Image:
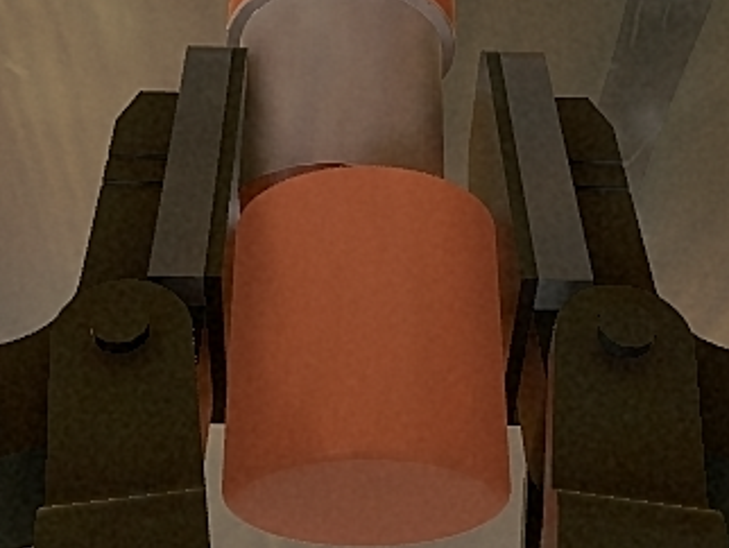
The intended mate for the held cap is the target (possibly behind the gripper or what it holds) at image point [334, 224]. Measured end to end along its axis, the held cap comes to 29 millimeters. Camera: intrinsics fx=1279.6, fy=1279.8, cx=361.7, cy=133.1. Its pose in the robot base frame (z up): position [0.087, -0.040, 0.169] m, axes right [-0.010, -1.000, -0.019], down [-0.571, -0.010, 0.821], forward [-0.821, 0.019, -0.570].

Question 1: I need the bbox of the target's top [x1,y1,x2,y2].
[222, 163, 445, 277]
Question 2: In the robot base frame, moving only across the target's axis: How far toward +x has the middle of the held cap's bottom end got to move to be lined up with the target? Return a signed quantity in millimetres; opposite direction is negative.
-3
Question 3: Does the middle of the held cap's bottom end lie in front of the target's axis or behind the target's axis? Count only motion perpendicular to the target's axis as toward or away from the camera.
In front
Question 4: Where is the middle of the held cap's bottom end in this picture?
(365, 236)
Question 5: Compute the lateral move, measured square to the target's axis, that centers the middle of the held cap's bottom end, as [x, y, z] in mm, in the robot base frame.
[-2.9, 3.4, 0.0]
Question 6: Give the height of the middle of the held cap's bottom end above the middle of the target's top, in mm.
3
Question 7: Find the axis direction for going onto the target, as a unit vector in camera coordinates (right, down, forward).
[0.02, -0.82, 0.57]
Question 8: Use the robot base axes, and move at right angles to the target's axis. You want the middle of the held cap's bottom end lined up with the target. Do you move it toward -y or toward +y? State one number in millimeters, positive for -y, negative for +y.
-3
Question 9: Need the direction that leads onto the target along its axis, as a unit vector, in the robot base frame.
[0.00, 0.00, -1.00]
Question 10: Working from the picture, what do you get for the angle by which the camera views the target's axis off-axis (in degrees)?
59
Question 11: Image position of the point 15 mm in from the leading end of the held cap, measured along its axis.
(365, 369)
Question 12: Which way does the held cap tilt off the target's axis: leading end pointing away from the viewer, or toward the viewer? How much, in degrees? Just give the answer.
0 degrees
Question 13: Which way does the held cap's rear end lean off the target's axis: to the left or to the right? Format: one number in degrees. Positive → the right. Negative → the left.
1
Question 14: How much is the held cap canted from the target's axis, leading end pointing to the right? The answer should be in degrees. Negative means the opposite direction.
-1
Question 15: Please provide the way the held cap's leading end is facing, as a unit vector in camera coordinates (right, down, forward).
[0.00, -0.82, 0.57]
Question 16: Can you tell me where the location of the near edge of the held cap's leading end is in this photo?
(368, 165)
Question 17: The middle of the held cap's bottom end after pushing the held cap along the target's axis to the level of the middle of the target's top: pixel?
(365, 211)
